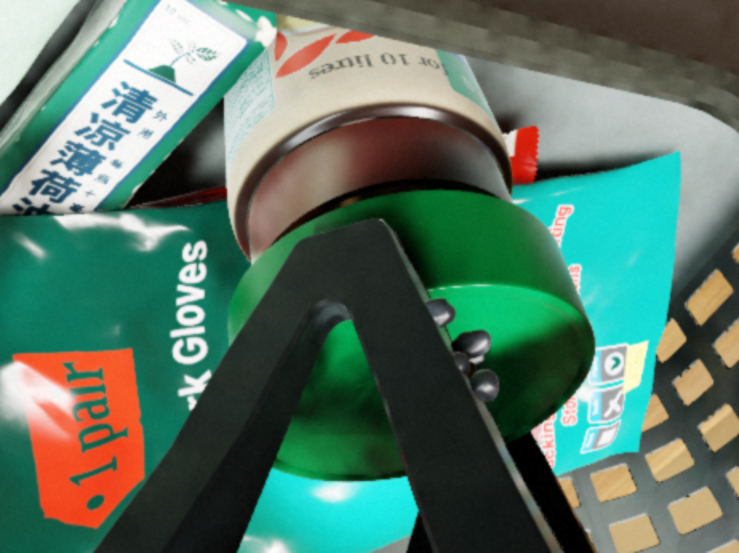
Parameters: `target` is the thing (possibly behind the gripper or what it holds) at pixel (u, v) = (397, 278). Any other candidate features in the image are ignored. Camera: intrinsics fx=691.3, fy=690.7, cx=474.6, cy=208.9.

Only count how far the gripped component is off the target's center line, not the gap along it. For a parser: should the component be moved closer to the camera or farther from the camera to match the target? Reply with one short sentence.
It should be moved farther from the camera.
